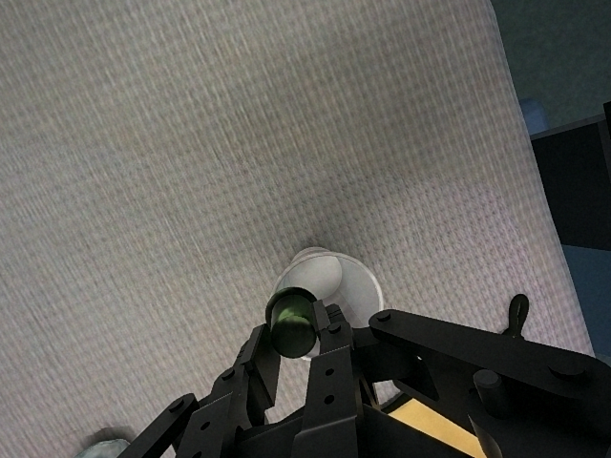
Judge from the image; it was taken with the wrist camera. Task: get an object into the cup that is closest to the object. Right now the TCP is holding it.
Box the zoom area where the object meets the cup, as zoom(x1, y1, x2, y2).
zoom(130, 108, 480, 458)
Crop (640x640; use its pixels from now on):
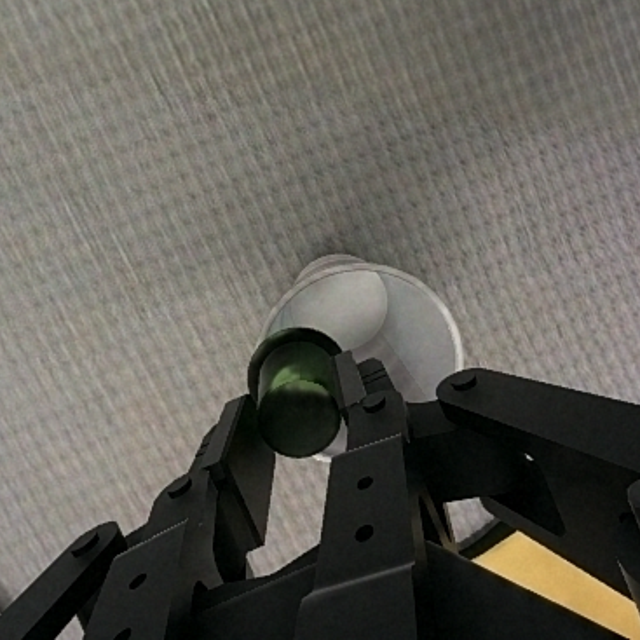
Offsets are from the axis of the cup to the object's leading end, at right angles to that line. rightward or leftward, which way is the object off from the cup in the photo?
leftward
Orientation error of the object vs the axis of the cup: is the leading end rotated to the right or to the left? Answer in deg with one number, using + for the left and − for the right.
0
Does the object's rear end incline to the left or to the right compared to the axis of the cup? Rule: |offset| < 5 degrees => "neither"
neither
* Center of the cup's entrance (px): (359, 367)
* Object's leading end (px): (298, 375)
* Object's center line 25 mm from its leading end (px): (299, 414)
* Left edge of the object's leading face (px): (248, 385)
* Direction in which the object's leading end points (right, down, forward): [-0.06, -0.09, 0.99]
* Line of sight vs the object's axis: 24 degrees
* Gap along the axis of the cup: 0.39 cm
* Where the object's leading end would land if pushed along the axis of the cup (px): (298, 371)
